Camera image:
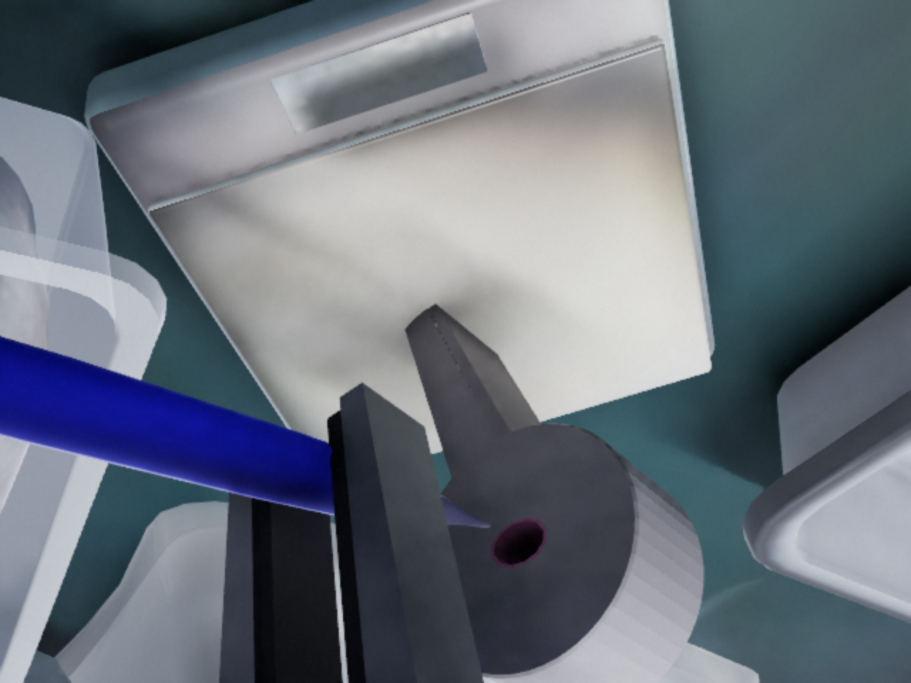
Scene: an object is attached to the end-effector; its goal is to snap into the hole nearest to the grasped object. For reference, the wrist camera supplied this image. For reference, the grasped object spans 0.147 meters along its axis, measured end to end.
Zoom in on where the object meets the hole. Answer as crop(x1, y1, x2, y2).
crop(410, 450, 590, 630)
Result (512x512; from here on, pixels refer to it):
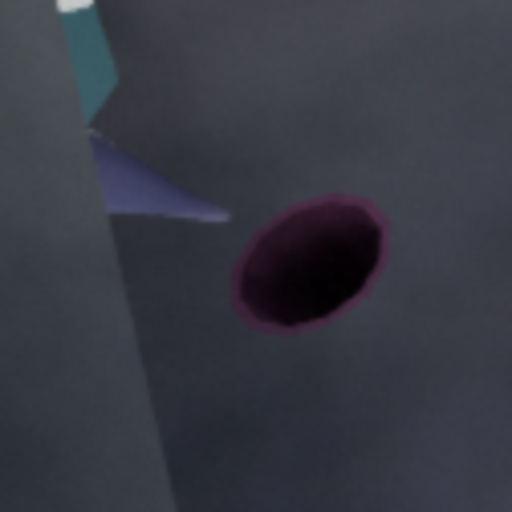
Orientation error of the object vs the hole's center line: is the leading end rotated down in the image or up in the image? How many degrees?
up, 9 deg
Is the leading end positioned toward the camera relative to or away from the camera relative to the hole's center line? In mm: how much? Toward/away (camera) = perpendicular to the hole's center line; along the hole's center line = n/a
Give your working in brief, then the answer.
Leading end at [226, 217], hole at [309, 263]
Gap along the axis ≈ 12.2 mm
Pushed straight in, it lands at [340, 288]
Its miss has a component of 39.1 px toward the camera
Scale that way ≈ 12.49 px/mm
Offset = 39.1 / 12.49 = 3.1 mm
Final answer: toward, 3.1 mm
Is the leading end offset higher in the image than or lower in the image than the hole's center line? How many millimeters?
lower, 0.3 mm
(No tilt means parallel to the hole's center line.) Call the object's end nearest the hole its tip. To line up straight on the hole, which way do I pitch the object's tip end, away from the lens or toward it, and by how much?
Toward the lens, 11°
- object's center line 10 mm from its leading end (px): [134, 191]
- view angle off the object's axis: 32 deg
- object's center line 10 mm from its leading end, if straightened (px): [125, 153]
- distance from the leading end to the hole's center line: 3.1 mm
